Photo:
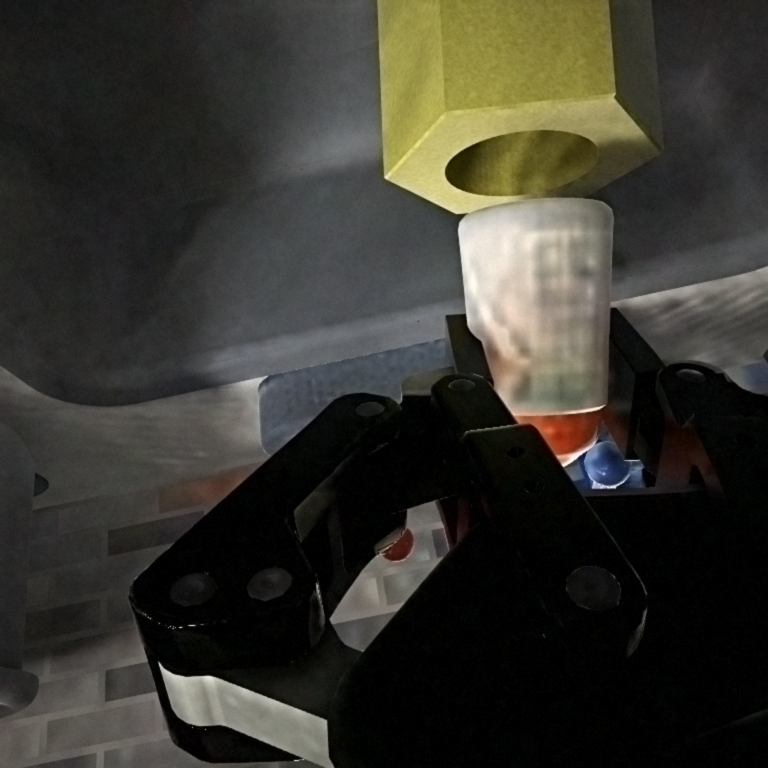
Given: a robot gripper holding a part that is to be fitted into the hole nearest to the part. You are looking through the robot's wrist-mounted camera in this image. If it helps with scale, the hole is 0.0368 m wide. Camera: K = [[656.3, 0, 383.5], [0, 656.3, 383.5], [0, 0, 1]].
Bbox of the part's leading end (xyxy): [459, 195, 610, 224]
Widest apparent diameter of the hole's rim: 155 px
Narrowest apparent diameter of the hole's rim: 63 px

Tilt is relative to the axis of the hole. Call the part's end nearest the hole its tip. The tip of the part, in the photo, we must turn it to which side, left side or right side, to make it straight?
left

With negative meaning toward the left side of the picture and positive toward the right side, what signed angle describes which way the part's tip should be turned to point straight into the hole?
-2°
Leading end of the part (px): [533, 211]
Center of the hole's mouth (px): [520, 166]
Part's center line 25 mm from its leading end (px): [536, 319]

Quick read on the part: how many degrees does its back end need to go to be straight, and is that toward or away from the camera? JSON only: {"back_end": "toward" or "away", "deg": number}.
{"back_end": "toward", "deg": 10}

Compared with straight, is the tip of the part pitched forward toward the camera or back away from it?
The tip is pitched forward toward the camera.
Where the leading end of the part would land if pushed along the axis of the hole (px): [529, 155]
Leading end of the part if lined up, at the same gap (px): [523, 221]

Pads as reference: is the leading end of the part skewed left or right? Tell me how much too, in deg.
0°
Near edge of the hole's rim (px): [517, 131]
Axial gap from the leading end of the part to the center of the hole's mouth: 13.7 mm
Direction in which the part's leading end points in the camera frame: [-0.05, -1.00, -0.07]
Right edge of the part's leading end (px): [611, 204]

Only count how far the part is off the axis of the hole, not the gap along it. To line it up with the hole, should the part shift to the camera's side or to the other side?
the other side

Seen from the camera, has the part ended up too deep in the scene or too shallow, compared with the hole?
Too shallow
